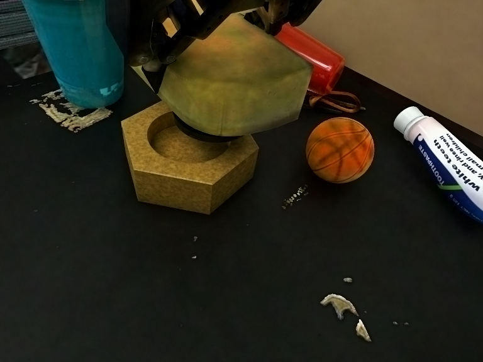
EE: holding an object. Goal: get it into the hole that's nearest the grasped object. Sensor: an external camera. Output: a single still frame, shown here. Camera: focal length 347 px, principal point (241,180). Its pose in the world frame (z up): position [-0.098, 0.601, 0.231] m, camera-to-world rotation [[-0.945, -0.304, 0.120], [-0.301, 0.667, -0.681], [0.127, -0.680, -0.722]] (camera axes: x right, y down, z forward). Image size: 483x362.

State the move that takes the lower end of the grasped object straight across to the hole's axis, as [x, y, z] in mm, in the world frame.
[14.4, 16.5, 0.0]

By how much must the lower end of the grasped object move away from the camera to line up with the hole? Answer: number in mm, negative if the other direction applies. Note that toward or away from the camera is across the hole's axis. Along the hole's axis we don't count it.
-10.5

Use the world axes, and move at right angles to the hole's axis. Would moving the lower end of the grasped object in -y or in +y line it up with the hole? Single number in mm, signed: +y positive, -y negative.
16.5

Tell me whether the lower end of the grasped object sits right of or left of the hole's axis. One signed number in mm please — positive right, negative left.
19.2

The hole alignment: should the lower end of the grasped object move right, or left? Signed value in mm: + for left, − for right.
19.2

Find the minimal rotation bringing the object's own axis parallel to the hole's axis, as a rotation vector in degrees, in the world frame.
[1, 0, 0]

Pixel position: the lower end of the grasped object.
(213,116)

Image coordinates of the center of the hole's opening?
(189,134)

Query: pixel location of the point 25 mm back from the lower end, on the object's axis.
(215,91)

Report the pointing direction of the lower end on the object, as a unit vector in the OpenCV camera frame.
[-0.12, 0.67, 0.74]

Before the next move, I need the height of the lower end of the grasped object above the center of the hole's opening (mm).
13.1 mm

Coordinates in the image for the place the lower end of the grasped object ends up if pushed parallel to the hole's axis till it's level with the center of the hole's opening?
(212,128)

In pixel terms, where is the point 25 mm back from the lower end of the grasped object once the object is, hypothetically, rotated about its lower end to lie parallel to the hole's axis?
(215,90)
